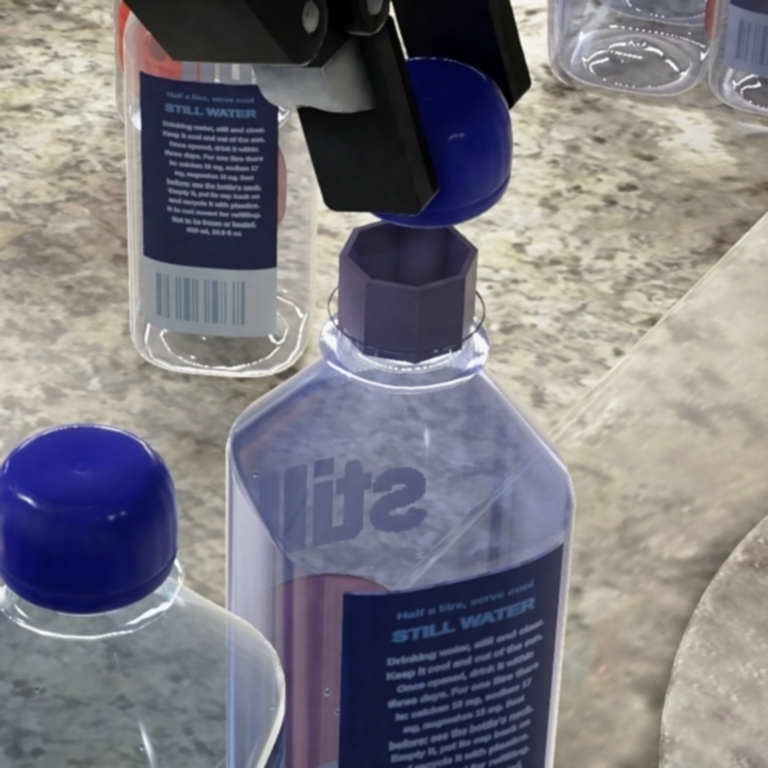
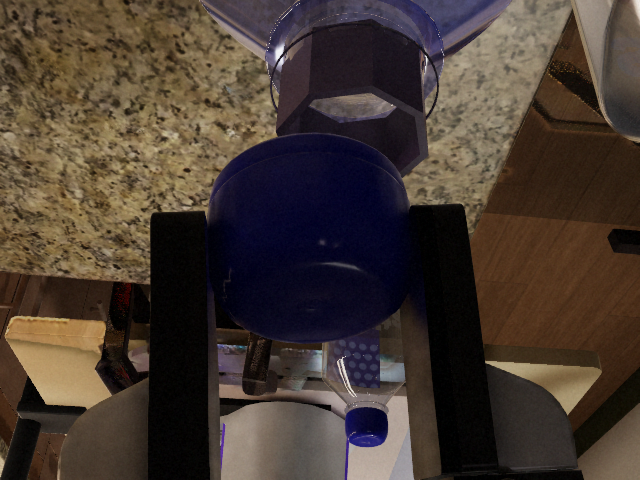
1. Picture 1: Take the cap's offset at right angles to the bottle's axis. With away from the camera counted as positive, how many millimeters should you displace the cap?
-7 mm

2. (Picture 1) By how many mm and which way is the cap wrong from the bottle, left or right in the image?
3 mm right

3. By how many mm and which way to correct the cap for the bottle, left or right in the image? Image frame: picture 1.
3 mm left

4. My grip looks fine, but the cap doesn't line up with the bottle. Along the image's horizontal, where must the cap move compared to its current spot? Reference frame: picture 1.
To the left of it.

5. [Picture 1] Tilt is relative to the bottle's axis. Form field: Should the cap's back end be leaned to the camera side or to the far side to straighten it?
The back end should be leaned 5° to the far side.

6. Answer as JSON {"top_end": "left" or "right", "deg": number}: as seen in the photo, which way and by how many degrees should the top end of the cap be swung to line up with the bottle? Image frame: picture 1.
{"top_end": "right", "deg": 3}
